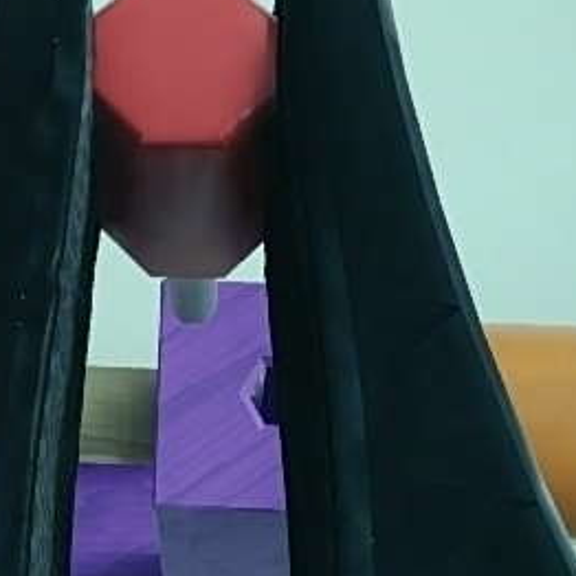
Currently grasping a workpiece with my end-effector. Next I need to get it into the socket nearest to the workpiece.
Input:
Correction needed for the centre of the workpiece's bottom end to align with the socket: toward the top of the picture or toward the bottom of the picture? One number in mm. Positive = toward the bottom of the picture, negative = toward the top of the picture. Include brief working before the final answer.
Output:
Leading end at (193, 313), socket at (282, 394)
Gap along the axis ≈ 20.4 mm
Pushed straight in, it lands at (194, 371)
Its miss has a component of 23.7 px toward the top of the picture
Scale that way ≈ 10.41 px/mm
Offset = 23.7 / 10.41 = 2.3 mm
=> 2.3

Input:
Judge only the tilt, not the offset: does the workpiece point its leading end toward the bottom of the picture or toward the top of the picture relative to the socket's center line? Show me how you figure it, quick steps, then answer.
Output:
Leading end at (193, 313)
30 mm back along its center line: (187, 168)
If it were straight, that would be at (190, 199)
The difference has a component of 32.0 px toward the top of the picture
At about 13.15 px/mm, that's 32.0 / 13.15 = 2.4 mm
Its top leans asin(2.4 / 30) = 5° that way, so its leading end points toward the bottom of the picture
=> down

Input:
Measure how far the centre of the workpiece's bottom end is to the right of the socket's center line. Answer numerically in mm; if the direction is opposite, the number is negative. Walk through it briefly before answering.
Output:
Leading end at (193, 313), socket at (282, 394)
Gap along the axis ≈ 20.4 mm
Pushed straight in, it lands at (194, 371)
Its miss has a component of 86.6 px left
Scale that way ≈ 10.5 px/mm
Offset = 86.6 / 10.5 = 8.2 mm
=> -8.2

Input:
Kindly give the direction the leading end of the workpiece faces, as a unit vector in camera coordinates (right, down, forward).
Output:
[0.07, 0.50, 0.86]
